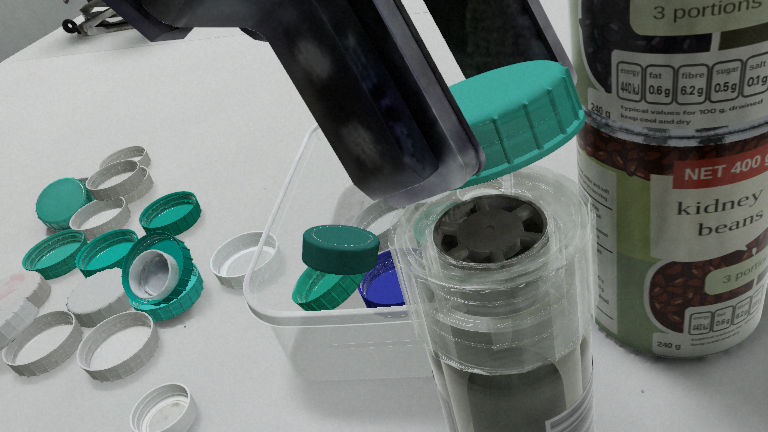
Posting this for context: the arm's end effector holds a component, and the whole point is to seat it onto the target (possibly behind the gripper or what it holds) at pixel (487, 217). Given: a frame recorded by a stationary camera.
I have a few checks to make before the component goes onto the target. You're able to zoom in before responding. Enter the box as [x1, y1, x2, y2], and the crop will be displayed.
[330, 10, 750, 430]
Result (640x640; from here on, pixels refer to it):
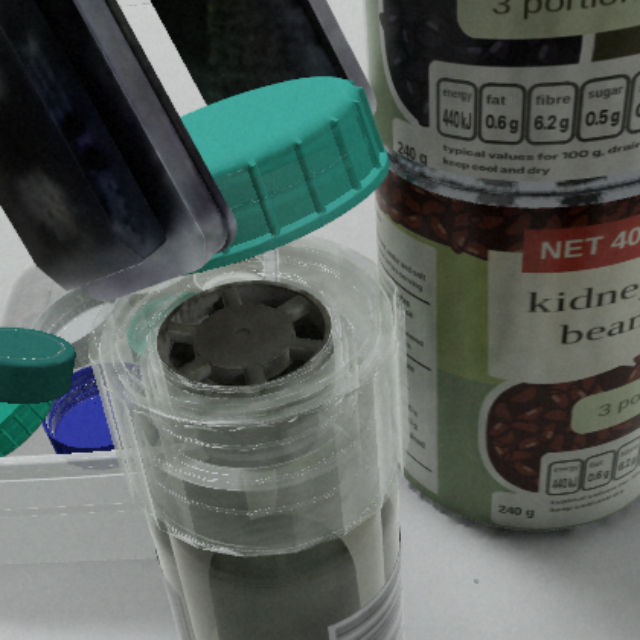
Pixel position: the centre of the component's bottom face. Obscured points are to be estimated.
(239, 209)
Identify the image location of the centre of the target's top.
(239, 316)
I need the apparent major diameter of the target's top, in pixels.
321 px
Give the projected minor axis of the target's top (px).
194 px
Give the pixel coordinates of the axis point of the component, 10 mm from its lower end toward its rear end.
(215, 142)
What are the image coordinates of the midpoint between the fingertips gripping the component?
(243, 205)
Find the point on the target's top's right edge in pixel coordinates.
(402, 291)
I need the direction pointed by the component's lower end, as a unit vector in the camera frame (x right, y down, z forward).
[0.38, 0.86, 0.33]
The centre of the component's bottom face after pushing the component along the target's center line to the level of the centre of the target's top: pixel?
(255, 317)
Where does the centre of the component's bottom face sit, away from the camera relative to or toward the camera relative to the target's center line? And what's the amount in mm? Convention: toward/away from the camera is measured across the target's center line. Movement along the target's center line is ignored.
Toward, 1 mm
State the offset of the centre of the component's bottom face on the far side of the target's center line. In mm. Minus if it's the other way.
-1
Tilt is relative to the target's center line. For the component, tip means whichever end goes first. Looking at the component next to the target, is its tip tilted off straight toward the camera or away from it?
Its tip is tilted off toward the camera.
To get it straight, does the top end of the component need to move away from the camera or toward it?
Toward
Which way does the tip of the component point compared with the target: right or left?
Right
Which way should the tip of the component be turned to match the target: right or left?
Left
